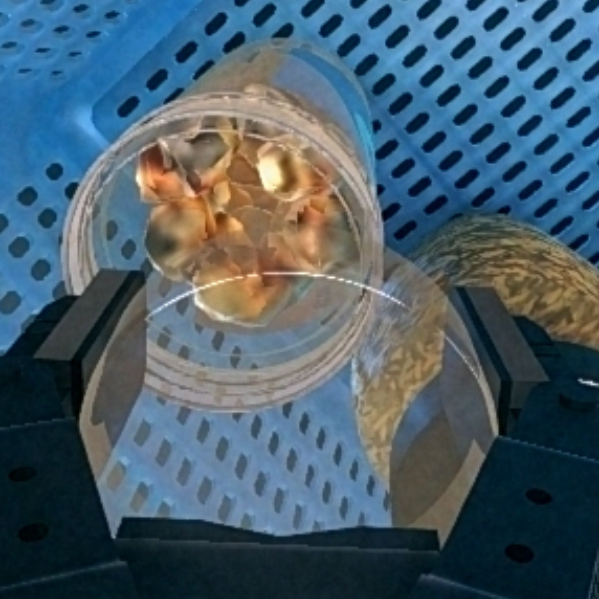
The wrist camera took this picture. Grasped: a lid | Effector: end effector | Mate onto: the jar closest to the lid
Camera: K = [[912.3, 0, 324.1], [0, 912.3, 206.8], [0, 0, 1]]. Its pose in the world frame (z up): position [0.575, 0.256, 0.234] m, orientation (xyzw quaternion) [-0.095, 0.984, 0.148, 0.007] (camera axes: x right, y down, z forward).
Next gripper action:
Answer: Swing the lid's rear end 3.1 degrees left, pivoting on its leading end. Shift the lid 16.2 mm left and 6.3 mm closer to the camera. Then guide it straight on.
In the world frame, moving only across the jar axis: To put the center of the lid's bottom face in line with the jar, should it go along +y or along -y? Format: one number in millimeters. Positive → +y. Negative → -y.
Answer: -7.7
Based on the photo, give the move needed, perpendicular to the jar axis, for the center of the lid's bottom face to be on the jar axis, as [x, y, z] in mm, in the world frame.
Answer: [15.6, -7.7, 0.0]
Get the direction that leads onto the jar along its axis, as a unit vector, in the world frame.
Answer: [0.00, 0.00, -1.00]
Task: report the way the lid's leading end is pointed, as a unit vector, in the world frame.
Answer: [0.05, 0.00, -1.00]
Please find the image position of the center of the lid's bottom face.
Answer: [291, 403]
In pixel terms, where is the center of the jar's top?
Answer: [220, 269]
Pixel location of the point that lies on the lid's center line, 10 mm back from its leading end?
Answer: [289, 440]
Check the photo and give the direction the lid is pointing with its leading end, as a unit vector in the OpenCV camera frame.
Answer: [-0.01, -0.30, 0.95]
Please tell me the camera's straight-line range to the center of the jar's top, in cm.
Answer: 15.5 cm
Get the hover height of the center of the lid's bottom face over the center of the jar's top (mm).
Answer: 26.1
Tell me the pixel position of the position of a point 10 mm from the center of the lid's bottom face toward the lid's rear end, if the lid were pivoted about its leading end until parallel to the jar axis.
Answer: [285, 440]
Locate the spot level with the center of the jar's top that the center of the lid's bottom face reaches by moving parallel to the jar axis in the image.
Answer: [303, 327]
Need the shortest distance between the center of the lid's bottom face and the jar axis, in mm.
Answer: 17.4
